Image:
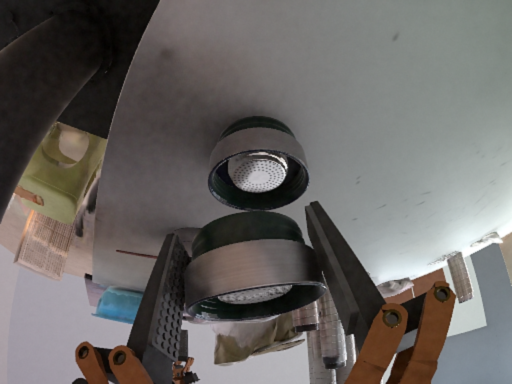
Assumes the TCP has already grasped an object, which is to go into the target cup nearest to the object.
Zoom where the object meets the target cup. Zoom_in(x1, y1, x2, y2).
zoom_in(80, 50, 390, 360)
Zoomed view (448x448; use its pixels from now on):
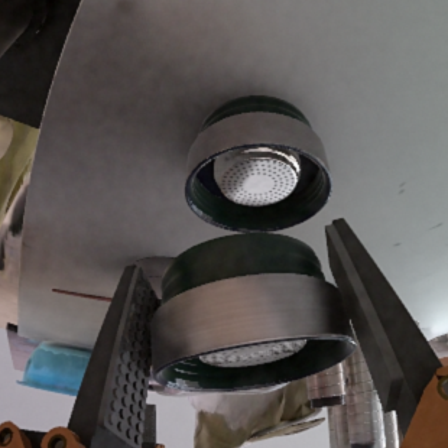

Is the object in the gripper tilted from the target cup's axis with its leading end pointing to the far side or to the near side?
far side
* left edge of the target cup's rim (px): (188, 199)
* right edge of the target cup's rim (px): (328, 193)
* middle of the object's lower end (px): (241, 278)
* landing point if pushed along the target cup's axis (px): (239, 190)
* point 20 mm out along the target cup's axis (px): (261, 234)

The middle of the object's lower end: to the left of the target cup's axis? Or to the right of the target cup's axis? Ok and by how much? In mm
8.8 mm left

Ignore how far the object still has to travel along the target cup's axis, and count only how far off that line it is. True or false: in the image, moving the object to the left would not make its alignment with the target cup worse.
False

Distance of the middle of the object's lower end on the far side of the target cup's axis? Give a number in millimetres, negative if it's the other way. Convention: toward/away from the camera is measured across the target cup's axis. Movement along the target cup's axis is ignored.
-5.4

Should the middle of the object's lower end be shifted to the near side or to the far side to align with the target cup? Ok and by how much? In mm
5.4 mm to the far side
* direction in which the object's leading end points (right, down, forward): [-0.16, -0.75, 0.64]
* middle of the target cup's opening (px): (259, 196)
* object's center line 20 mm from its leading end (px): (249, 326)

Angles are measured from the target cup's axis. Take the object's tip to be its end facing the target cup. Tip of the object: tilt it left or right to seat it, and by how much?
Right by 7°

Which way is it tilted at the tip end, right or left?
left
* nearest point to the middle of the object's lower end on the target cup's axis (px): (264, 282)
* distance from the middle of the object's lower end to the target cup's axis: 10.4 mm
